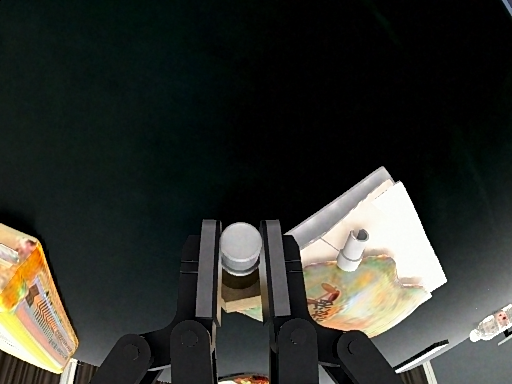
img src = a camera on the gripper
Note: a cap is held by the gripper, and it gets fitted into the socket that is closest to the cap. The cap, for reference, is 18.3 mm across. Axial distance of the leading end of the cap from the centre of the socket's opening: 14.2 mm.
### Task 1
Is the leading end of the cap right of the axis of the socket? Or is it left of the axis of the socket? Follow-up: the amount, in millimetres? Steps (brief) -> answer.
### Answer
Leading end at x=239, y=254, socket at x=238, y=267
Gap along the axis ≈ 14.2 mm
Pushed straight in, it lands at x=239, y=266
Its miss has a component of 0.6 px right
Scale that way ≈ 2.13 px/mm
Offset = 0.6 / 2.13 = 0.3 mm
Answer: right, 0.3 mm

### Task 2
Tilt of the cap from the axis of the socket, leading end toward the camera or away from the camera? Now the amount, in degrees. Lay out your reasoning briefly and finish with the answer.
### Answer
Leading end at x=239, y=254
10 mm back along its center line: x=240, y=248
If it were straight, that would be at x=240, y=245
The difference has a component of 3.1 px toward the camera
At about 2.33 px/mm, that's 3.1 / 2.33 = 1.3 mm
Its rear end leans asin(1.3 / 10) = 7° that way, so its leading end points away from the camera
Answer: away, 7 degrees

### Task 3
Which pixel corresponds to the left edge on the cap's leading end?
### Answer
x=218, y=253

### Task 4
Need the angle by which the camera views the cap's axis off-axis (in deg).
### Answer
15 degrees

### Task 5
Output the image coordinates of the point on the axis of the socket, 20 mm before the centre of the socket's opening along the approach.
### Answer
x=239, y=250

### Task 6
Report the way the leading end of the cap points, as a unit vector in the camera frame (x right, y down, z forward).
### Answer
[-0.08, 0.48, 0.87]
